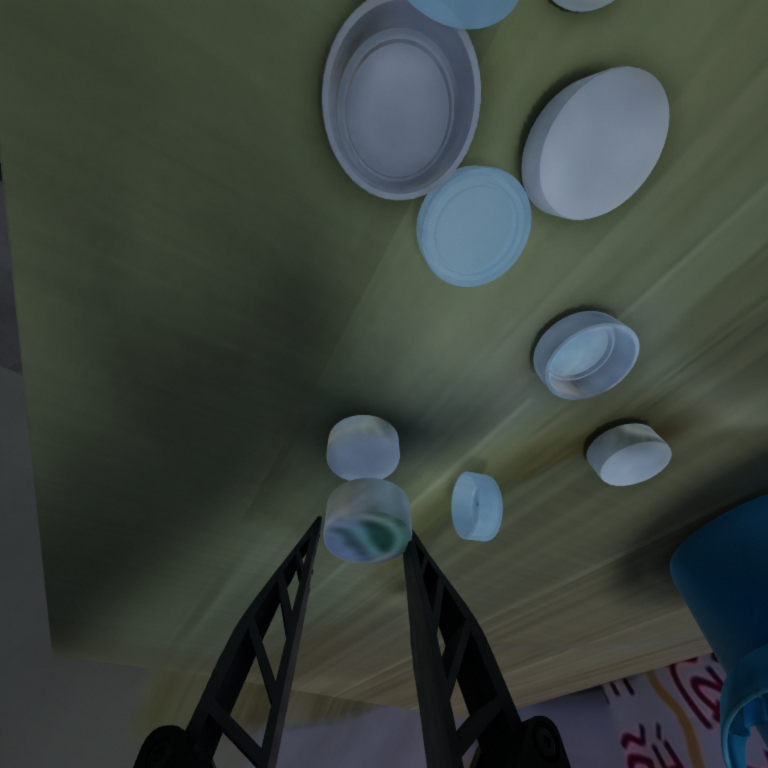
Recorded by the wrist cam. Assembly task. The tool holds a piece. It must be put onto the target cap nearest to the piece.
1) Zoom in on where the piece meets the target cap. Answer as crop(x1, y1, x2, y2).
crop(280, 400, 440, 560)
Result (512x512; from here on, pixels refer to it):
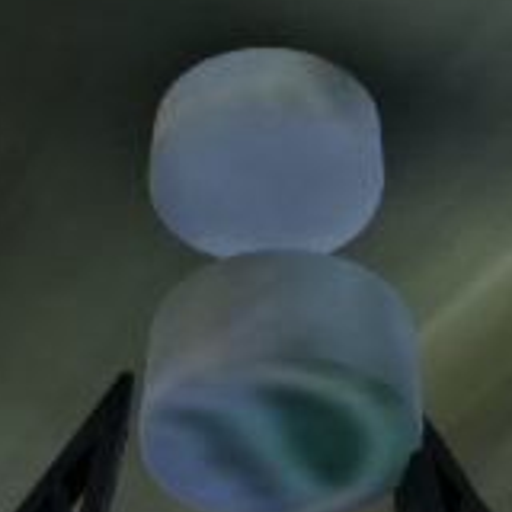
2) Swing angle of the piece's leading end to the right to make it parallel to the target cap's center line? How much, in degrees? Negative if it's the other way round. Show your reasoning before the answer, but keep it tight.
Leading end at x=283, y=338
10 mm back along its center line: x=281, y=410
If it were straight, that would be at x=281, y=414
The difference has a component of 0.1 px to the left
At about 8.54 px/mm, that's 0.1 / 8.54 = 0.0 mm
Its rear end leans asin(0.0 / 10) = 0° that way
So: 0
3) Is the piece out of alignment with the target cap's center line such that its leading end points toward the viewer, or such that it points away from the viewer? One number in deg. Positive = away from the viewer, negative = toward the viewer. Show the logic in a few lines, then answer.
If it were straight, the piece would be seen about 56° from end-on
It's seen about 52° from end-on
Its rear end leans 56 - 52 = 4° toward the viewer, so its leading end points away from the viewer
So: 4
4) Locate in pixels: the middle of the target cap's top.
x=265, y=193
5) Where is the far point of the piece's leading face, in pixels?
x=280, y=419
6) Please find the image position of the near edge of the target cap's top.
x=267, y=107
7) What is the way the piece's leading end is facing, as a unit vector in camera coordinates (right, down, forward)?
[-0.03, -0.51, 0.86]
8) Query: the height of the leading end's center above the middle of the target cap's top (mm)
23.4 mm
